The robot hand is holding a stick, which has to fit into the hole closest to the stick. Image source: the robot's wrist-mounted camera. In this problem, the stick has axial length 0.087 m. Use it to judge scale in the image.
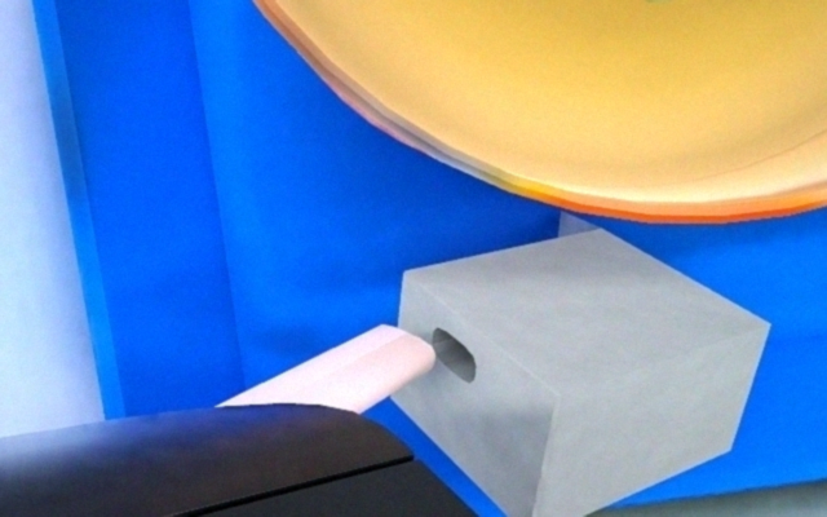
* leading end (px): (409, 344)
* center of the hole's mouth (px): (453, 354)
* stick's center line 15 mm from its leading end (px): (360, 371)
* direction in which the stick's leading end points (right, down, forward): [0.49, -0.19, 0.85]
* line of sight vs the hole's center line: 57 degrees
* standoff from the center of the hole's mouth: 8 mm
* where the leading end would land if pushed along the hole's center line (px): (447, 334)
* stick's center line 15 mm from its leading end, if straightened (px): (330, 366)
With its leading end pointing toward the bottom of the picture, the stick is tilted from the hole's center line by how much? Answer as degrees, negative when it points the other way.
-8
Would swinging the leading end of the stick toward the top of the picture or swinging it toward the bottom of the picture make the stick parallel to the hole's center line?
down
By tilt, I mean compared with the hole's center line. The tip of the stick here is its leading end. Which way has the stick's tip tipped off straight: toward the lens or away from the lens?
Away from the lens, by 26°.
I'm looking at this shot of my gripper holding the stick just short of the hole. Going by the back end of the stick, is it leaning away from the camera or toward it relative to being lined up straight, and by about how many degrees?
Toward the camera, 26°
